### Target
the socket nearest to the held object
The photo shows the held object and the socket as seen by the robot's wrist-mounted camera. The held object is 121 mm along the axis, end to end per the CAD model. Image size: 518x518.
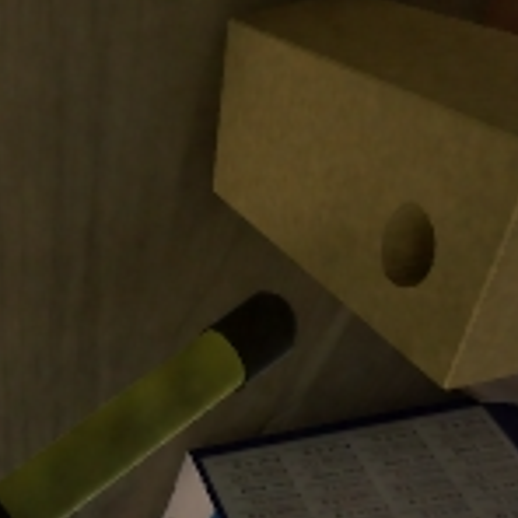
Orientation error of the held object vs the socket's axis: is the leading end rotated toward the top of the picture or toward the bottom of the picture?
up
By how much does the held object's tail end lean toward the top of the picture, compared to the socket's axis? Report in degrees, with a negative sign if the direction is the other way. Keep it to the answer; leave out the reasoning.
-19
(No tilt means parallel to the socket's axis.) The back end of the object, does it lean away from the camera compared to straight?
No
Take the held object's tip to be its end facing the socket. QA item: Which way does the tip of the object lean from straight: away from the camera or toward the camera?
The tip leans 11° away from the camera.
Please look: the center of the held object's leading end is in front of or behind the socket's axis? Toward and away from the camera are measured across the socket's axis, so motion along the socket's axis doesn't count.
in front
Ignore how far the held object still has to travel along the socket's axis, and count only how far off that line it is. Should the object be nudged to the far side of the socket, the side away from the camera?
Yes
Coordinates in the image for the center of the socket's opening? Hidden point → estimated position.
[407, 246]
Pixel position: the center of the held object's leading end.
[279, 317]
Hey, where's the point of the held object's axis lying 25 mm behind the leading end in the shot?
[167, 392]
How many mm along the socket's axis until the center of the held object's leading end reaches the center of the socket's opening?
25.3 mm
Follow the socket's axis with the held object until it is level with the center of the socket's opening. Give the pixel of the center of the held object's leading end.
[421, 284]
